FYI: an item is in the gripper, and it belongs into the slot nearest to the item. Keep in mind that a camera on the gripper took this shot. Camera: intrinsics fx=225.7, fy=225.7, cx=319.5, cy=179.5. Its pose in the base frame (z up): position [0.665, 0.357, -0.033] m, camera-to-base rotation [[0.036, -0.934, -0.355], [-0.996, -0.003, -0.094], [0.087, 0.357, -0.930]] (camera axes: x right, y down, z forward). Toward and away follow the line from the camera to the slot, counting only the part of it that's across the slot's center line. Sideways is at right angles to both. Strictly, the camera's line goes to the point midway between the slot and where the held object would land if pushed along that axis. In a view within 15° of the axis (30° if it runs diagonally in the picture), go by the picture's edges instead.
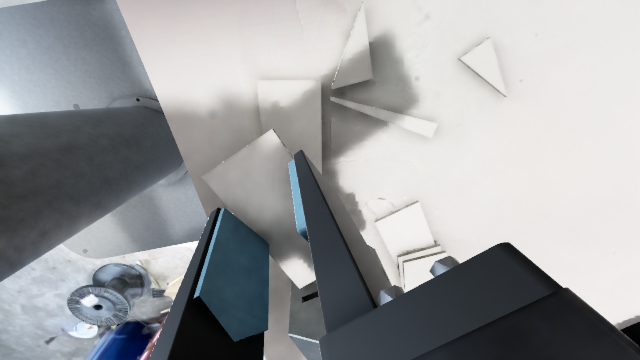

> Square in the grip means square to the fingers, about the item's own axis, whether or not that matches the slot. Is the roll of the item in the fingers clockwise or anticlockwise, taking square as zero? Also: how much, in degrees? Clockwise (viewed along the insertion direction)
anticlockwise, 1°

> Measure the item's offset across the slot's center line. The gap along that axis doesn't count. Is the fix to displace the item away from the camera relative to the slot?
No

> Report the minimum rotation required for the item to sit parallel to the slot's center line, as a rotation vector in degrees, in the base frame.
[1, -3, -8]

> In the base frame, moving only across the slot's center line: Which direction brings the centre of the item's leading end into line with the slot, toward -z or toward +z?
+z

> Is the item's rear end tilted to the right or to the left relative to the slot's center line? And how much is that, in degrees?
left, 7°

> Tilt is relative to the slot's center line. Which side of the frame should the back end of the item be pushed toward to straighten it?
Right

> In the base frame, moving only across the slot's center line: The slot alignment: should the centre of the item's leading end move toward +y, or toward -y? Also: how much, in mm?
+y, 0.1 mm

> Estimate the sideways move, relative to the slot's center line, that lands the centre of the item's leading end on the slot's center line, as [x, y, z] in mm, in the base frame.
[-0.1, 0.1, 4.1]

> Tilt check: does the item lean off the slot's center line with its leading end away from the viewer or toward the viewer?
toward

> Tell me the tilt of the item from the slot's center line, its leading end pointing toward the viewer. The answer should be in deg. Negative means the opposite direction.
5
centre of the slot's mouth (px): (335, 286)
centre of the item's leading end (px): (329, 270)
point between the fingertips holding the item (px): (278, 206)
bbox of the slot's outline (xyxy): [301, 270, 371, 303]
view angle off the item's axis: 54°
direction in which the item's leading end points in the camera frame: [0.54, 0.79, 0.30]
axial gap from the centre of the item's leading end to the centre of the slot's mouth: 7.0 mm
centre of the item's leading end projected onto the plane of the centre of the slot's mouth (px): (334, 280)
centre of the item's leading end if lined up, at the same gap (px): (330, 277)
